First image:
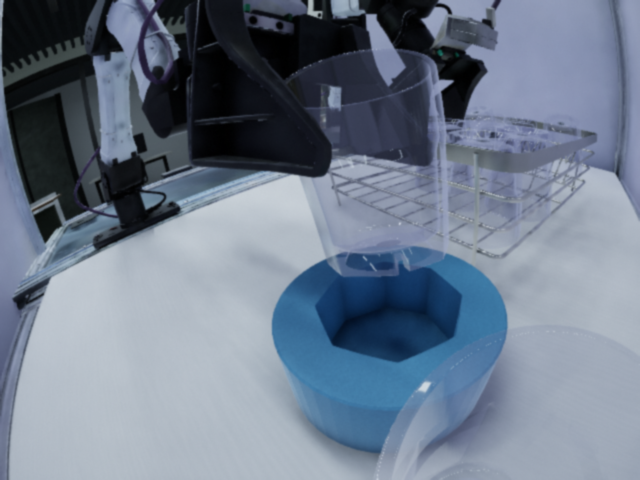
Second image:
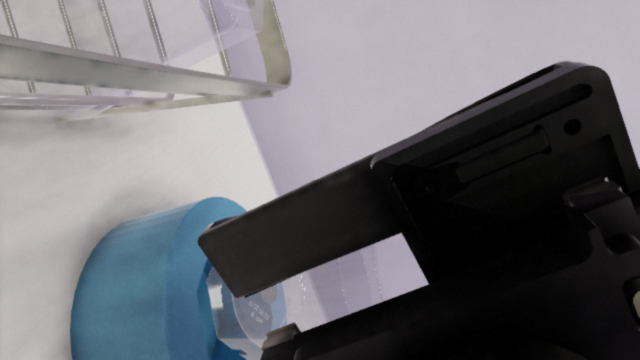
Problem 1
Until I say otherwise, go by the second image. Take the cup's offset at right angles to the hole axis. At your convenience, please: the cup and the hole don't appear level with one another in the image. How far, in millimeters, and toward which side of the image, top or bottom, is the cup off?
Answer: Toward the top, 5.4 mm
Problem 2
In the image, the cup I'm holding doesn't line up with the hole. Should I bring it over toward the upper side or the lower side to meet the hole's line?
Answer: lower
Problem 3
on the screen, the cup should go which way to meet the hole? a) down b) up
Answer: a
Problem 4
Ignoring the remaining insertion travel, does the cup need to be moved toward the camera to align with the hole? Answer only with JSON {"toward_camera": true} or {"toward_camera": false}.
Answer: {"toward_camera": false}
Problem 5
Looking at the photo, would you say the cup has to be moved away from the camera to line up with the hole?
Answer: Yes
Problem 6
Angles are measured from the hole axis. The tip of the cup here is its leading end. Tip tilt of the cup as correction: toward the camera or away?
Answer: As correction, the tip should be tilted 15.3° toward the camera.
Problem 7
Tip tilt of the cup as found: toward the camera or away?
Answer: As found, the tip is tilted 15.3° away from the camera.
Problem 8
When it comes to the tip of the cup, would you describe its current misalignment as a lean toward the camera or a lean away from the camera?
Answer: Away
